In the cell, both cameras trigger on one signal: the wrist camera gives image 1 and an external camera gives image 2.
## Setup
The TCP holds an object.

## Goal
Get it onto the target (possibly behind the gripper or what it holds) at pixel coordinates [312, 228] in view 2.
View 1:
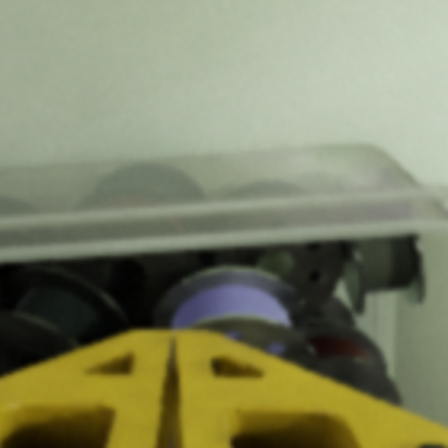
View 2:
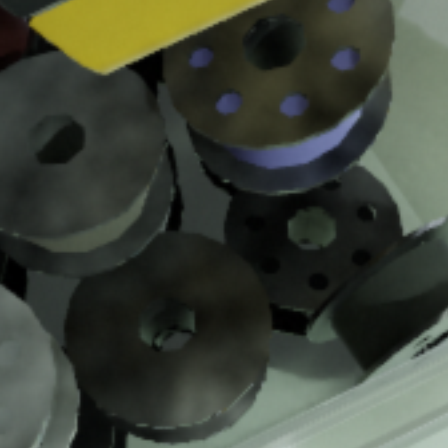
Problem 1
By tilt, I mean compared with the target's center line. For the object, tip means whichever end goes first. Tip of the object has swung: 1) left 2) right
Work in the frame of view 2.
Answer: 2
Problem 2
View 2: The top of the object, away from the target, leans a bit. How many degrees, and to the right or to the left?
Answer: 9.5° to the left
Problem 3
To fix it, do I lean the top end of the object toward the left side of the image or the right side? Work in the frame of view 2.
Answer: Right side
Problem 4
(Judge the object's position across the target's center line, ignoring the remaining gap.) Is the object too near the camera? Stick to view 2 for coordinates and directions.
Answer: No
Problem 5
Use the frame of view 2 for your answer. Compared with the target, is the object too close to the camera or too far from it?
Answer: Too far
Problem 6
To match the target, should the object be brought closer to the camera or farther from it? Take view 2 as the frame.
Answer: Closer
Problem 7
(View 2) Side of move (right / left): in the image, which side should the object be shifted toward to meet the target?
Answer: Right
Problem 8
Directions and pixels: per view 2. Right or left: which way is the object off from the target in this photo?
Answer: It's off to the left.
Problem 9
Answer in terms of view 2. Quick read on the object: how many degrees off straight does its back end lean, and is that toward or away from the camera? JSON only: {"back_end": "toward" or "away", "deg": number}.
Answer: {"back_end": "toward", "deg": 5.9}
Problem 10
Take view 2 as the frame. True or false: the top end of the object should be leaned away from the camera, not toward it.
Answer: True
